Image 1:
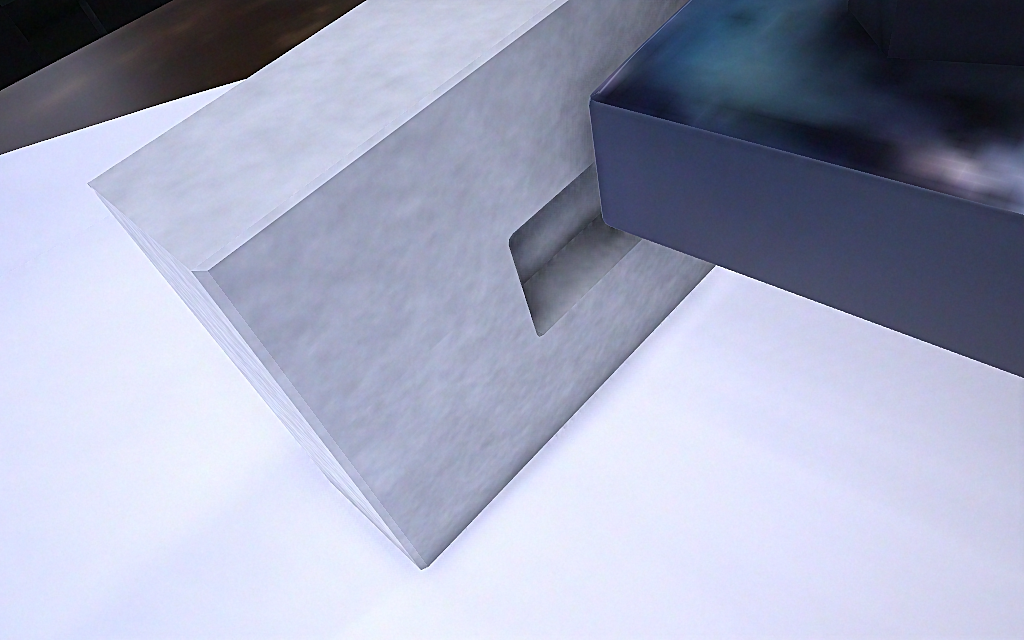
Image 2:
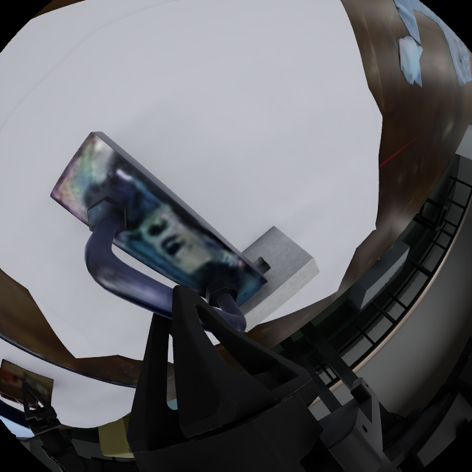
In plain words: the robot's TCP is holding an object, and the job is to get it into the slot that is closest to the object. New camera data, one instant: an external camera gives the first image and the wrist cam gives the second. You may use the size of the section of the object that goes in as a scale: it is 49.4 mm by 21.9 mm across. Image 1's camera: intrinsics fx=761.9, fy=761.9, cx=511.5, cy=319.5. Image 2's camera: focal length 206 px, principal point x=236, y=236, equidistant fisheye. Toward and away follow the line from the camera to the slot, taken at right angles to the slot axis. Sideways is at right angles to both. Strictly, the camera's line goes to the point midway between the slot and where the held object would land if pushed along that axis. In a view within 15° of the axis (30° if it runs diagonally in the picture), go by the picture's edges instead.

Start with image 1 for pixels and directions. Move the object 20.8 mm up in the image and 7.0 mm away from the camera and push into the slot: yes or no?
No. That move goes the wrong way. Tilt the object's back end 4.3 degrees down in the image and 6.2 degrees towards the camera, pivoting on its leading end. Roll it 2.6 degrees counterclockwise, as seen from its back end. Move the object 20.8 mm down in the image and 7.0 mm away from the camera. Then push it straight in.
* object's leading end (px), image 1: x=676, y=76
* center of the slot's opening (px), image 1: x=624, y=199
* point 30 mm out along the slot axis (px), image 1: x=781, y=265
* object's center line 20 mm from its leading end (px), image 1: x=803, y=102
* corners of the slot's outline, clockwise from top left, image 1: x=506, y=238, x=709, y=59, x=713, y=169, x=538, y=339
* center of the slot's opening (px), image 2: x=248, y=276
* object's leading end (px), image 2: x=246, y=290
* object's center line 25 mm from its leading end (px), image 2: x=231, y=281
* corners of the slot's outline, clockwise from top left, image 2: x=226, y=283, x=260, y=256, x=271, y=267, x=234, y=297
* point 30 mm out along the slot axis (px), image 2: x=234, y=261
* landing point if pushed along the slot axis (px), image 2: x=249, y=293
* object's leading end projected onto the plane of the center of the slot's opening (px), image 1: x=648, y=68
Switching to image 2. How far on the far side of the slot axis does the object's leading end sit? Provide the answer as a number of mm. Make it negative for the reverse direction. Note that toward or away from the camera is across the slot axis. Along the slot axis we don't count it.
-18.2
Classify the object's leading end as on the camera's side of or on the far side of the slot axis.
camera's side
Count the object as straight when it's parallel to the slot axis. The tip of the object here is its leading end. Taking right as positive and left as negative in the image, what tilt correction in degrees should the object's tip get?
-7.2°
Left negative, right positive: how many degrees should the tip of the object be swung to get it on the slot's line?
-7.2°
